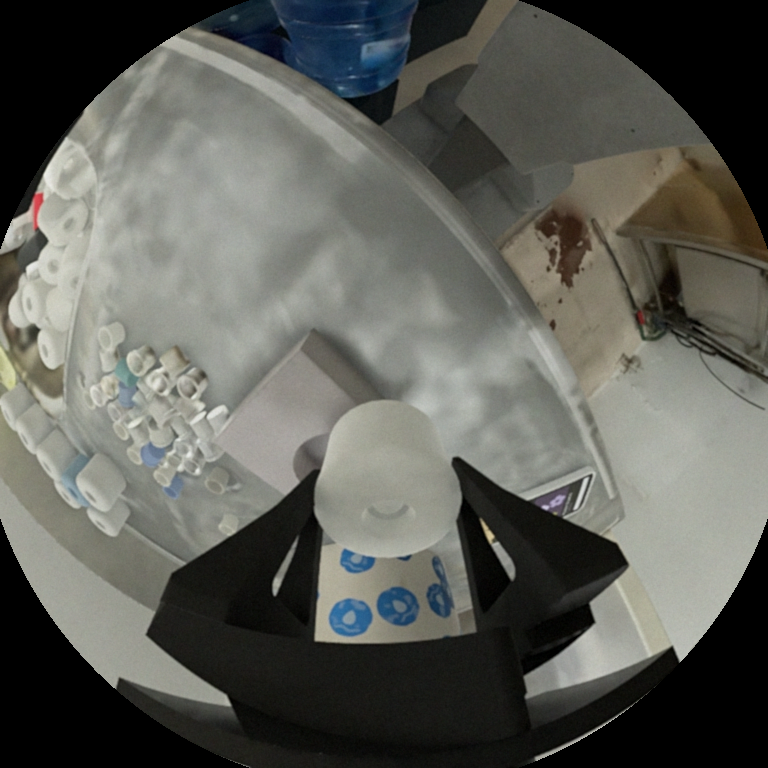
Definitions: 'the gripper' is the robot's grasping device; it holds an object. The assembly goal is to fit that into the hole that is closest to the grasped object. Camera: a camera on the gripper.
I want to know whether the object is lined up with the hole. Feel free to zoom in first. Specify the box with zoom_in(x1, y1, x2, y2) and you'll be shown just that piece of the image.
zoom_in(240, 270, 550, 580)
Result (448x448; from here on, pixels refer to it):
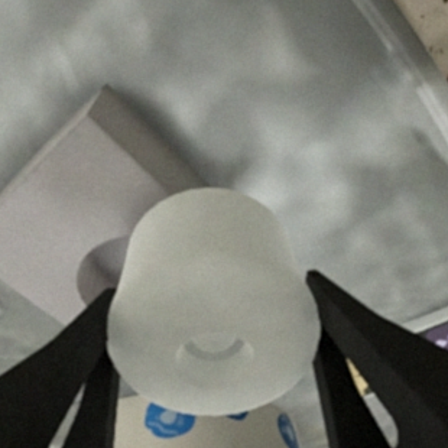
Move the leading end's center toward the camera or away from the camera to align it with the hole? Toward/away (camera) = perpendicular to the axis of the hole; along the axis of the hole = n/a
away
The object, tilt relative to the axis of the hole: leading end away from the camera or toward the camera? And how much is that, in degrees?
8° away
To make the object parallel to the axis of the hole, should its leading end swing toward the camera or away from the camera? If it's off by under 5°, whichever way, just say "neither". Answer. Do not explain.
toward
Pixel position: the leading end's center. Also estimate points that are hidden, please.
(209, 263)
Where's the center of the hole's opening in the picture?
(145, 290)
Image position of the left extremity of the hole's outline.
(76, 286)
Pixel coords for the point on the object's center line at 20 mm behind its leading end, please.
(211, 297)
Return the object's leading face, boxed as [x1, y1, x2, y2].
[128, 187, 290, 324]
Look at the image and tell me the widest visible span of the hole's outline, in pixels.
140
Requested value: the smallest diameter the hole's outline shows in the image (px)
98
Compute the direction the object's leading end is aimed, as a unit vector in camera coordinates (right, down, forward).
[-0.03, -0.32, 0.95]
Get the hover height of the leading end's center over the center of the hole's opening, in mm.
15.2
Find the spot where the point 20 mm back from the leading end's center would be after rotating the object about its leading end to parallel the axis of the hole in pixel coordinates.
(212, 304)
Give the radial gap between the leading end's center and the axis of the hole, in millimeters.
38.2
